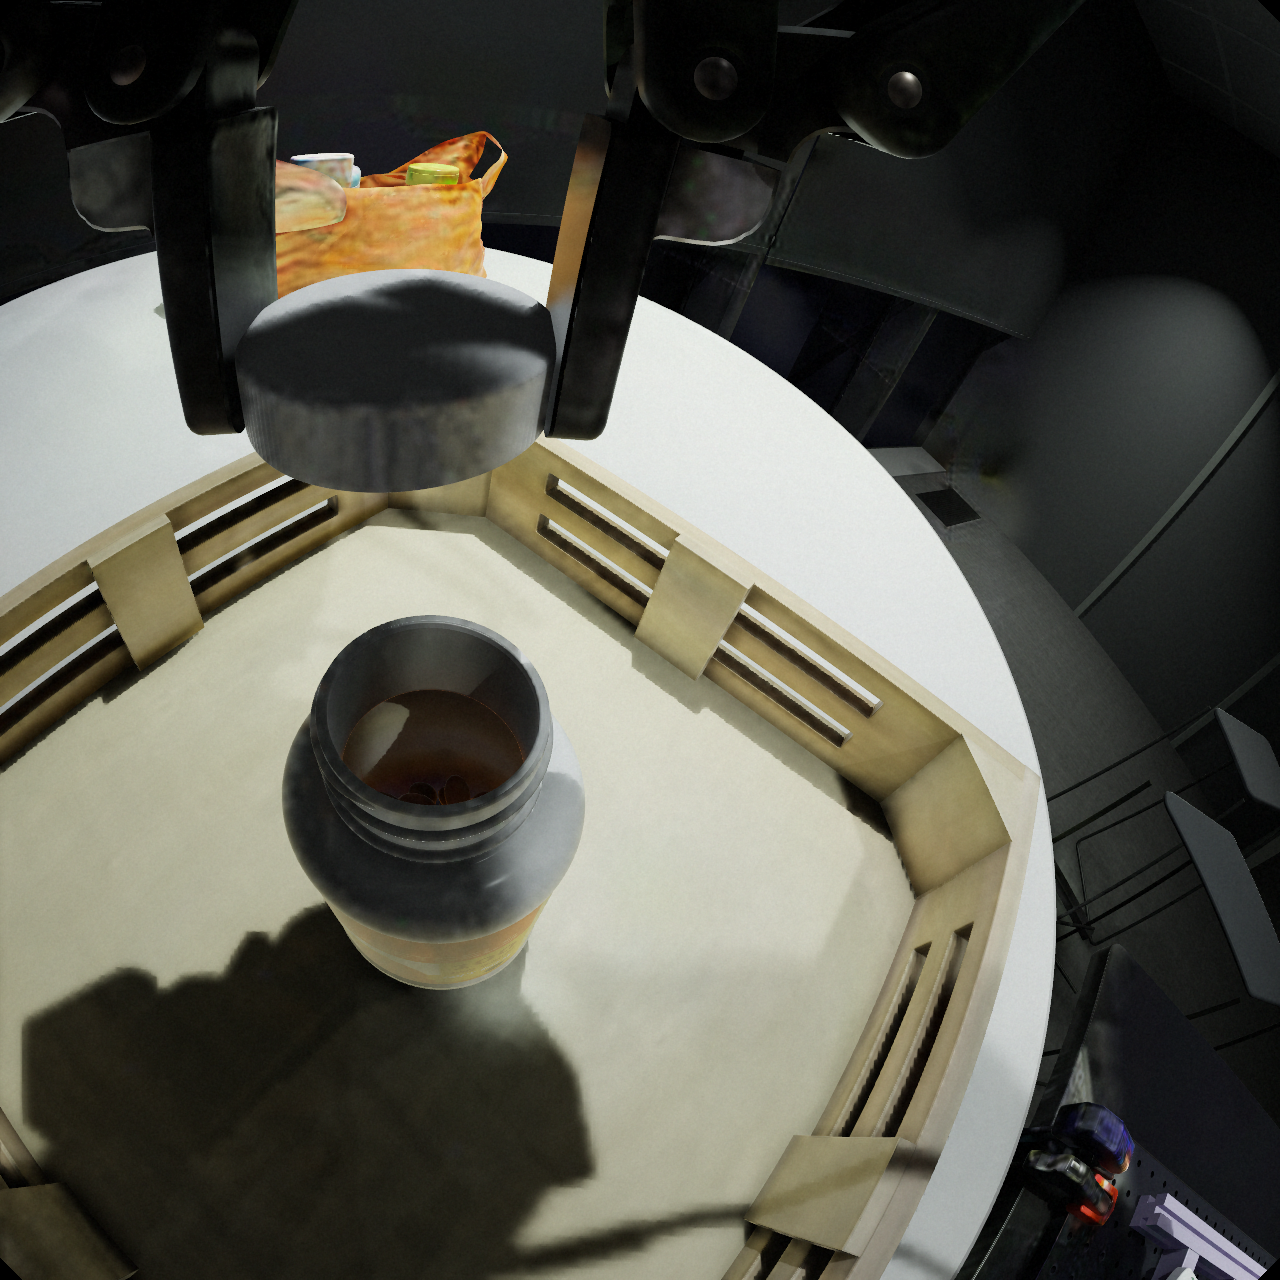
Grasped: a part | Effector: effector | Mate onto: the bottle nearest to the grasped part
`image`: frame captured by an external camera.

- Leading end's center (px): [398, 396]
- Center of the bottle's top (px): [432, 704]
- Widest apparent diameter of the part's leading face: 305 px
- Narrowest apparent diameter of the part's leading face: 160 px
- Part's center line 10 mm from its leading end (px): [398, 327]
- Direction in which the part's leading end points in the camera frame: [-0.23, 0.60, 0.76]
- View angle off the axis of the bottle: 33 degrees
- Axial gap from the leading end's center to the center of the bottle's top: 35 mm
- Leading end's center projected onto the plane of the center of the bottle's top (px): [393, 584]
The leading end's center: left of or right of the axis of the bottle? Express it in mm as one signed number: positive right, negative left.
-6
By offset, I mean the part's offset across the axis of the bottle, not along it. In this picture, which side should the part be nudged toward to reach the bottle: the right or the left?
It should be nudged toward the right.
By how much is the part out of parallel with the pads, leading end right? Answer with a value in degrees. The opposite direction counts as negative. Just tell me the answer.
0
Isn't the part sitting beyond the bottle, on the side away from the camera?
Yes
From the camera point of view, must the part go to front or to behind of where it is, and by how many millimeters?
To front, 24 mm
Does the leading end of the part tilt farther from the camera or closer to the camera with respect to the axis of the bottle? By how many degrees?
Farther, 2 degrees
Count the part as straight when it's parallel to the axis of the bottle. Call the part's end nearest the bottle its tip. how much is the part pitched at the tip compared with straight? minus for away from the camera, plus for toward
-2°
